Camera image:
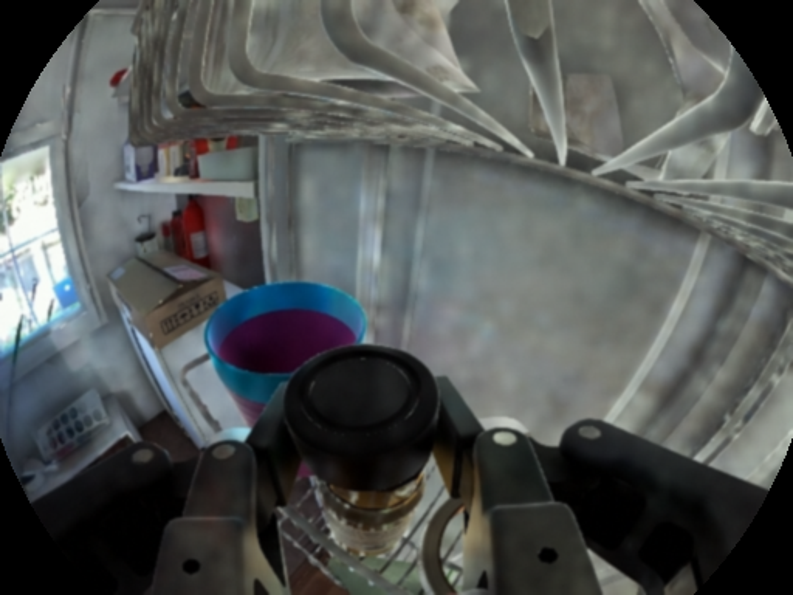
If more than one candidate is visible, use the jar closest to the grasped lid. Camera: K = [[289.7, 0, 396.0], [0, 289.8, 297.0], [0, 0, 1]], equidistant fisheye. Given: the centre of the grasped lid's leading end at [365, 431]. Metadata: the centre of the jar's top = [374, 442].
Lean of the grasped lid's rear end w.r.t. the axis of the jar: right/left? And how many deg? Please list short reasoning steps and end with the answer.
Lower end at [365, 431]
10 mm back along its center line: [362, 410]
If it were straight, that would be at [366, 412]
The difference has a component of 4.0 px left
At about 3.44 px/mm, that's 4.0 / 3.44 = 1.2 mm
Its rear end leans asin(1.2 / 10) = 7° that way, so its lower end points right
So: left, 7°

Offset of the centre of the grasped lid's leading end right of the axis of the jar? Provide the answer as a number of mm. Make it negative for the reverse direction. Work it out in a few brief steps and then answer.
Lower end at [365, 431], jar at [374, 442]
Gap along the axis ≈ 7.0 mm
Pushed straight on, it lands at [364, 442]
Its miss has a component of 9.6 px left
Scale that way ≈ 3.01 px/mm
Offset = 9.6 / 3.01 = 3.2 mm
So: -3.2

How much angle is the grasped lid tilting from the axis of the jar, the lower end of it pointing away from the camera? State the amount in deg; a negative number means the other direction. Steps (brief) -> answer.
Lower end at [365, 431]
10 mm back along its center line: [362, 410]
If it were straight, that would be at [366, 412]
The difference has a component of 1.1 px away from the camera
At about 2.62 px/mm, that's 1.1 / 2.62 = 0.4 mm
Its rear end leans asin(0.4 / 10) = 2° that way, so its lower end points towards the camera
So: -2

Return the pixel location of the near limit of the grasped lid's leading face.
[359, 492]

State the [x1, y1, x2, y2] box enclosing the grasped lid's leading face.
[297, 385, 434, 492]

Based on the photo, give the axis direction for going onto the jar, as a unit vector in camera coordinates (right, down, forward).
[-0.11, 0.87, 0.48]

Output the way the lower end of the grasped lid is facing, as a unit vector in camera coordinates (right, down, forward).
[0.01, 0.90, 0.44]

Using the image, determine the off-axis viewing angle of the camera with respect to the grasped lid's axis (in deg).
38°
